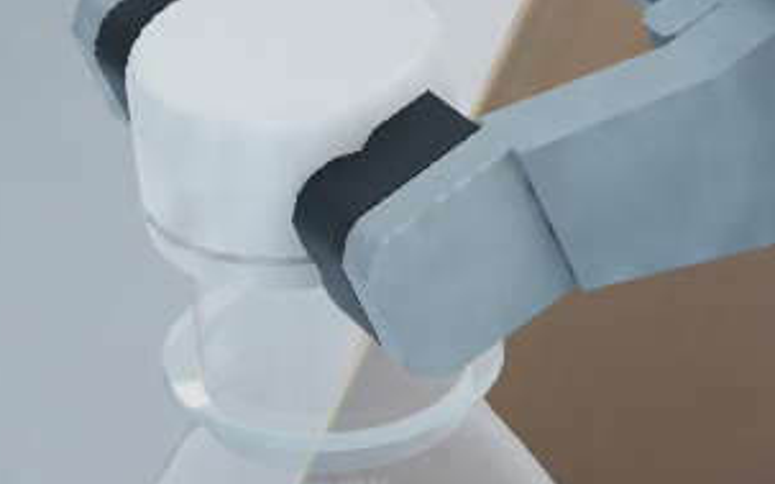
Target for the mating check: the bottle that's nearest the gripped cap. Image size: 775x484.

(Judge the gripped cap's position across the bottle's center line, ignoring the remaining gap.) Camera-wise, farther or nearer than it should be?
Farther

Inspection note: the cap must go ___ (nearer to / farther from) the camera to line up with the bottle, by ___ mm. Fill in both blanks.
Nearer to, 2.1 mm

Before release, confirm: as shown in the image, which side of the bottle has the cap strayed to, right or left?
Left

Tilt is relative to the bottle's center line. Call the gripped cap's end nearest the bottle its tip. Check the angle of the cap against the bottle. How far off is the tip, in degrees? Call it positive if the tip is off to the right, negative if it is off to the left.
+3.3°

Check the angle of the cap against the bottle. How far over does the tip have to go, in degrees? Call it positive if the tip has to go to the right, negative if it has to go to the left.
-3.3°
